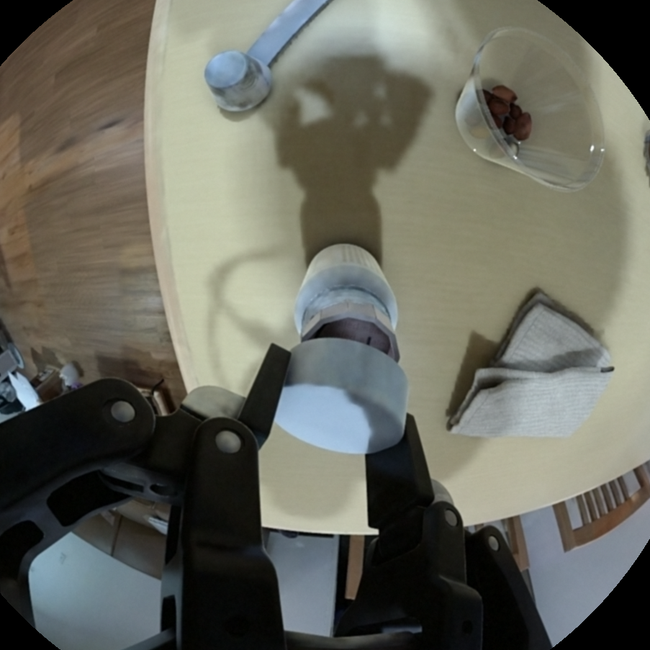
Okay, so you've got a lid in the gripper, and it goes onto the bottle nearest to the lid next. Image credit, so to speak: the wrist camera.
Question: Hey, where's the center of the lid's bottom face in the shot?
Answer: x=344, y=383

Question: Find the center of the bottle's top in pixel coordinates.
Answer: x=349, y=359

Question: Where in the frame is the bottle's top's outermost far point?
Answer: x=349, y=398

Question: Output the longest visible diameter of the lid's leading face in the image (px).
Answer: 129 px

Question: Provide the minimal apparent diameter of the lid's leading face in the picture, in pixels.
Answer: 74 px

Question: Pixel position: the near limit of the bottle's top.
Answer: x=347, y=311

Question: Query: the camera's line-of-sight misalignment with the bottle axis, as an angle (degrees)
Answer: 34 degrees

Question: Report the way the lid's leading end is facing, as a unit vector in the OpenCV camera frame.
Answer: [0.30, -0.68, 0.67]

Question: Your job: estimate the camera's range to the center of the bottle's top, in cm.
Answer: 10.3 cm

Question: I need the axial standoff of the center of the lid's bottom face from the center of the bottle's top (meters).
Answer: 0.011 m

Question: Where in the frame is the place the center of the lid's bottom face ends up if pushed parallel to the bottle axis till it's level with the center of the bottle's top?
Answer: x=343, y=364

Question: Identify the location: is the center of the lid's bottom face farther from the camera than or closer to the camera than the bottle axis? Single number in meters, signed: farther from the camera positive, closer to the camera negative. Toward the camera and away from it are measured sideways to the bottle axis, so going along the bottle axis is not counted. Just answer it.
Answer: 0.002

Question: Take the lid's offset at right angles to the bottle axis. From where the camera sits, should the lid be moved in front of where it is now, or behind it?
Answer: in front

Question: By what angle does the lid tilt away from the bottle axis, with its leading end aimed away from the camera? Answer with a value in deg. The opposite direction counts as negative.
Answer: -16

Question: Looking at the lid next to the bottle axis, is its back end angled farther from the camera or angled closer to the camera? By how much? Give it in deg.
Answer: farther, 16 degrees
